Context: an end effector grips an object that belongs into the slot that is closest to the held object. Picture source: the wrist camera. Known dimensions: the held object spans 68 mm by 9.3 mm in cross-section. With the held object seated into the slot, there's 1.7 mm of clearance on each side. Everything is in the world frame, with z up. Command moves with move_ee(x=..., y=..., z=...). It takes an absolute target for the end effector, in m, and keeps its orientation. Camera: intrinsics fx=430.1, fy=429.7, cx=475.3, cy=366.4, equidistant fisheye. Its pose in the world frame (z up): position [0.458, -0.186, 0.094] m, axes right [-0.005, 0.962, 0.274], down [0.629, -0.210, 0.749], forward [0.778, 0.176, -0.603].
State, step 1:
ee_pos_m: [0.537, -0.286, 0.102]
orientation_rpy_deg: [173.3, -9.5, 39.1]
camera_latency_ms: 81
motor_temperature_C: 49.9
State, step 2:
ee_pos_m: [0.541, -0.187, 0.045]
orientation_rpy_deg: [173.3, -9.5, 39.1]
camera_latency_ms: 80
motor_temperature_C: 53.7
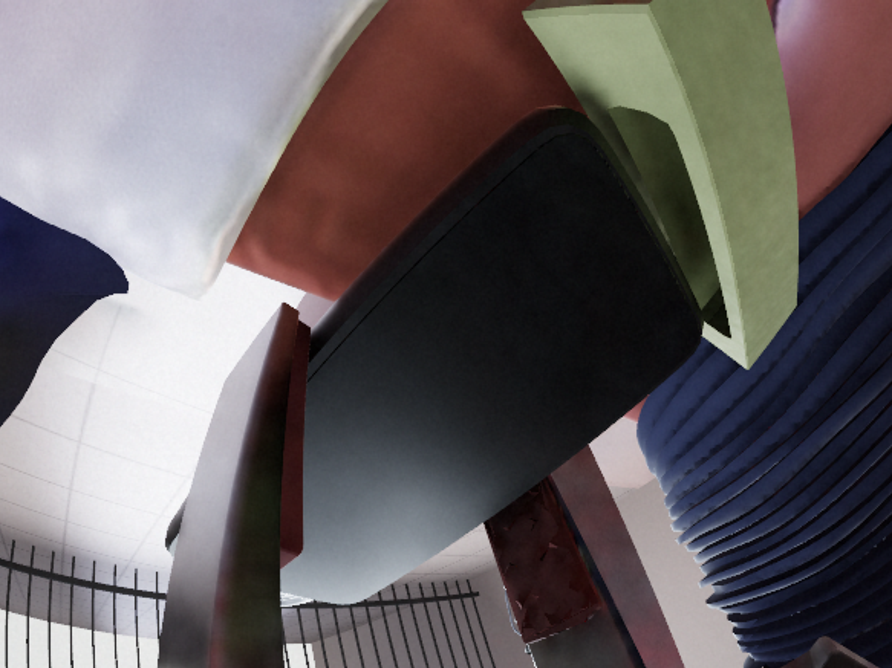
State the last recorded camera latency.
80 ms
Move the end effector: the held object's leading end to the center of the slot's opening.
move_ee(x=0.544, y=-0.179, z=0.048)
